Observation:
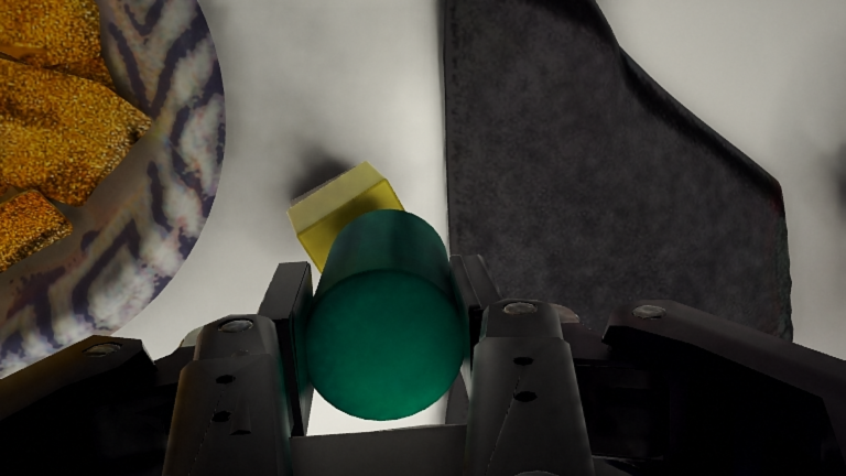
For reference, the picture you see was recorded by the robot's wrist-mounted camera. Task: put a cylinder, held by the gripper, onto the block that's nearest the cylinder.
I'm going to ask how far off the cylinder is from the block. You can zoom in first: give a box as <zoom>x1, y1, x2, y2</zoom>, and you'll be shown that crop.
<zoom>220, 76, 620, 476</zoom>
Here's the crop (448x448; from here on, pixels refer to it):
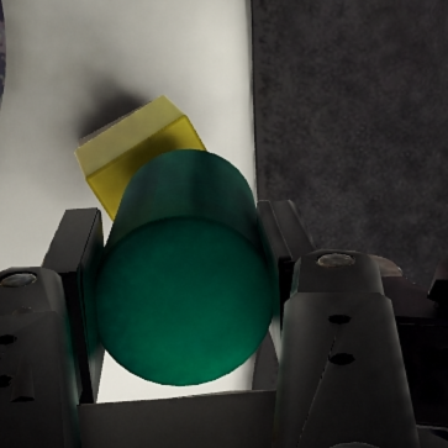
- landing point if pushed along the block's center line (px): (165, 187)
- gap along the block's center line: 22.9 mm
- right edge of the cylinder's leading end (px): (255, 212)
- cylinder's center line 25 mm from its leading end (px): (187, 250)
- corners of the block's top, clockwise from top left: (83, 176), (187, 113), (240, 209), (143, 270)
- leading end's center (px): (187, 213)
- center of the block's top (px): (164, 193)
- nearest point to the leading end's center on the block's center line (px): (187, 220)
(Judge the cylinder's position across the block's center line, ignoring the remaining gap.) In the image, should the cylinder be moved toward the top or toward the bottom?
Bottom
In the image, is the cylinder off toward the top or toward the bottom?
Top
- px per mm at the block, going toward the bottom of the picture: 3.8
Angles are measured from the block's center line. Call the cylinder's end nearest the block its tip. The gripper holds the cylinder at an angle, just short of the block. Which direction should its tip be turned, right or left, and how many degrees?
Left, 14 degrees
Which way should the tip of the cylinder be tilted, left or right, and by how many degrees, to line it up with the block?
Left, 14 degrees
